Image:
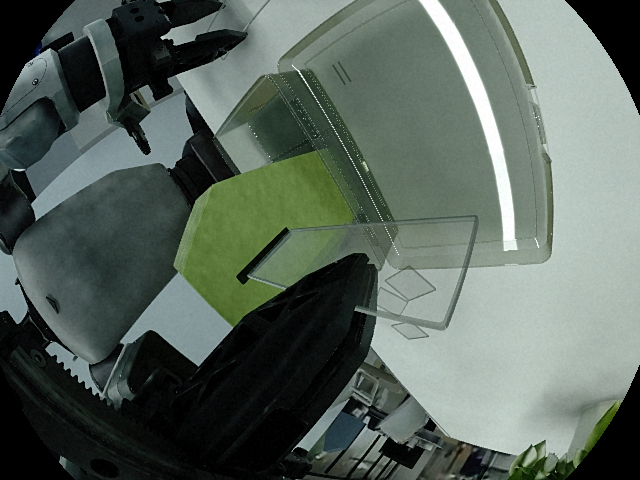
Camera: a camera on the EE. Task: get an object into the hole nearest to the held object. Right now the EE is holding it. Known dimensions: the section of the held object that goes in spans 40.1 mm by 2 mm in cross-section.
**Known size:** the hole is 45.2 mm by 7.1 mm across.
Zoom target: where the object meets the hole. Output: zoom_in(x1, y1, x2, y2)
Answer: zoom_in(180, 100, 520, 440)
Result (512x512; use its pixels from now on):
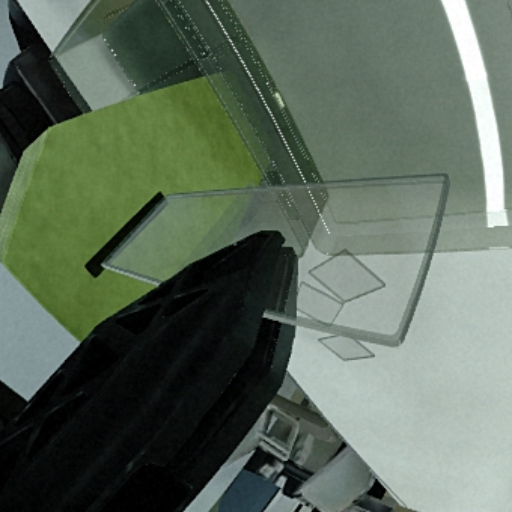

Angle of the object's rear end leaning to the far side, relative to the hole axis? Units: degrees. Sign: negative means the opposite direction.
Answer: -1

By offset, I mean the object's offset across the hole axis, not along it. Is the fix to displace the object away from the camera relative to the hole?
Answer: No

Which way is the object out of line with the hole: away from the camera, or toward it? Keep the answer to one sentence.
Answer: It is out of line away from the camera.

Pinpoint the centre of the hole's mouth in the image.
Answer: [128, 232]

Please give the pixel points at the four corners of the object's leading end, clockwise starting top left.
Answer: [166, 194], [169, 197], [104, 267], [100, 264]

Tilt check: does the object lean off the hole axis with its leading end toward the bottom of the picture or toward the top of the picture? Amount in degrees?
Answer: 0°

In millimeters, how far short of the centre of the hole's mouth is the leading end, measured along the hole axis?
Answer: 3.0 mm

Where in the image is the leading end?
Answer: [136, 229]

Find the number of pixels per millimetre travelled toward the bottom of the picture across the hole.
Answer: 2.5

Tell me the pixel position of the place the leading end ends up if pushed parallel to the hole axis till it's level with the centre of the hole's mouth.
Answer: [132, 228]

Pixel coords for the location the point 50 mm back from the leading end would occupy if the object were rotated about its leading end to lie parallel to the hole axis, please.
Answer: [220, 234]
